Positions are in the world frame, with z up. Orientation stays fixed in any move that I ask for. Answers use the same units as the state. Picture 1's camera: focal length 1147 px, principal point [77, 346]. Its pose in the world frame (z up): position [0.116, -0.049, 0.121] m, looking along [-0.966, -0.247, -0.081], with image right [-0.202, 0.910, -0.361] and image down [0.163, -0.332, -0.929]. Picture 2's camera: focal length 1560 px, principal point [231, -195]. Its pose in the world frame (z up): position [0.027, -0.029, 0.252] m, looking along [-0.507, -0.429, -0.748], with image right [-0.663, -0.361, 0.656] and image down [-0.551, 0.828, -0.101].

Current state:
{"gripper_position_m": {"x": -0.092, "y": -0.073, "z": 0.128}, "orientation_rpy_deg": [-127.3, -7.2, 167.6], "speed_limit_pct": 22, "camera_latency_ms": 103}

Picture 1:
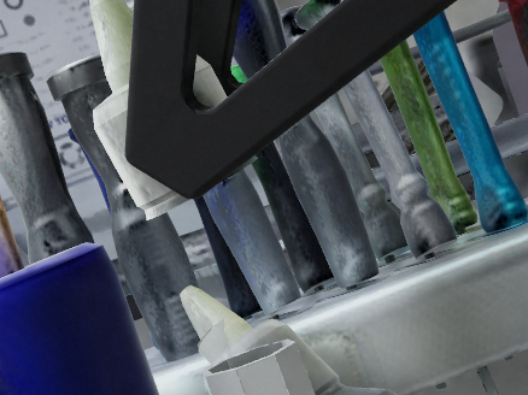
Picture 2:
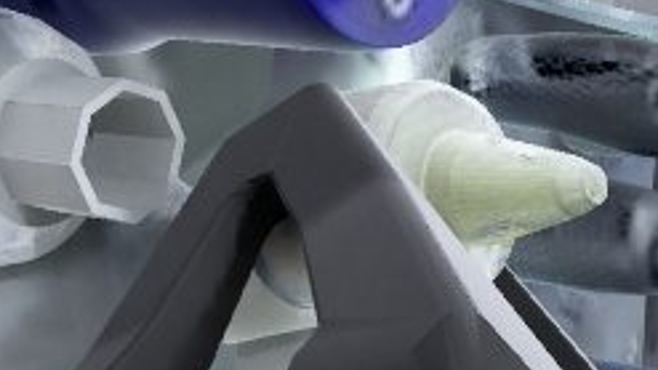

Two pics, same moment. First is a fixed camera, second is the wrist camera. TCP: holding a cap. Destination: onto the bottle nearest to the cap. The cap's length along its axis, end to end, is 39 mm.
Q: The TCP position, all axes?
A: {"x": -0.092, "y": -0.073, "z": 0.128}

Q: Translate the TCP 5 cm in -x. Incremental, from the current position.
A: {"x": -0.050, "y": 0.000, "z": 0.000}
